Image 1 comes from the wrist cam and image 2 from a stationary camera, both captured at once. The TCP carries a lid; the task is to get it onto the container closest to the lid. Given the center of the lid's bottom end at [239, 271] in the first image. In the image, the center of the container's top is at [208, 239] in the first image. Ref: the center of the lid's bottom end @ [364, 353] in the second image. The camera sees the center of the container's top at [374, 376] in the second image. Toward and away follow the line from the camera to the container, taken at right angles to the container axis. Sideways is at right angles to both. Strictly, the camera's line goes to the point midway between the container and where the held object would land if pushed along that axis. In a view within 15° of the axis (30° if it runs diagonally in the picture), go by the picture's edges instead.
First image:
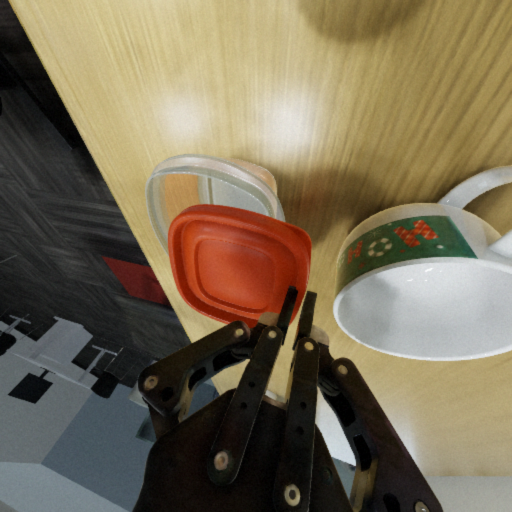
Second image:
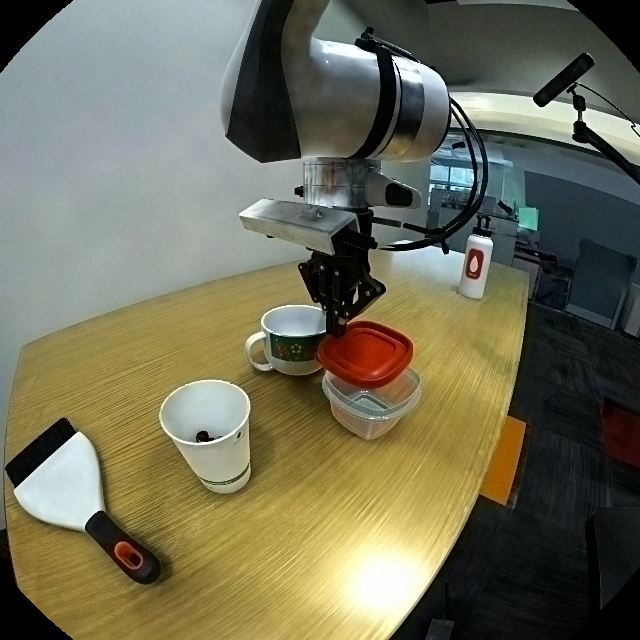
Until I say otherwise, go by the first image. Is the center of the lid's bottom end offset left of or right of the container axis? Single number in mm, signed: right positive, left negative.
35.0
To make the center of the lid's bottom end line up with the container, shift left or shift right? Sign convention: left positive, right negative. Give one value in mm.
35.0
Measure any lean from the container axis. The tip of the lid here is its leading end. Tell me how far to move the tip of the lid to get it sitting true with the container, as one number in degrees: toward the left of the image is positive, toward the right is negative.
5°
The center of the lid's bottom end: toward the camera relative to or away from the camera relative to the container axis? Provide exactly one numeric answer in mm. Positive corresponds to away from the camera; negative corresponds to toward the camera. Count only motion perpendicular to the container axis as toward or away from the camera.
1.8
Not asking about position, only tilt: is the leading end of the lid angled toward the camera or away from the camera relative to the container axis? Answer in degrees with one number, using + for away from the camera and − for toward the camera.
8
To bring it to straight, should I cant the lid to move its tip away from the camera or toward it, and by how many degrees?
Tip toward the camera, 8°
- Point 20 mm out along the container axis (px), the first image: [197, 255]
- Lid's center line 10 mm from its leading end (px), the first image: [234, 279]
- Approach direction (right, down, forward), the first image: [0.29, -0.67, 0.68]
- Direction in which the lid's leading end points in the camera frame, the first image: [0.30, -0.54, 0.79]
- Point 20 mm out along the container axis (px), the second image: [376, 363]
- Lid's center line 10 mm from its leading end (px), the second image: [364, 348]
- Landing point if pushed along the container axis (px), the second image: [363, 361]
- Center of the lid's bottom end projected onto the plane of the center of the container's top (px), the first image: [243, 262]
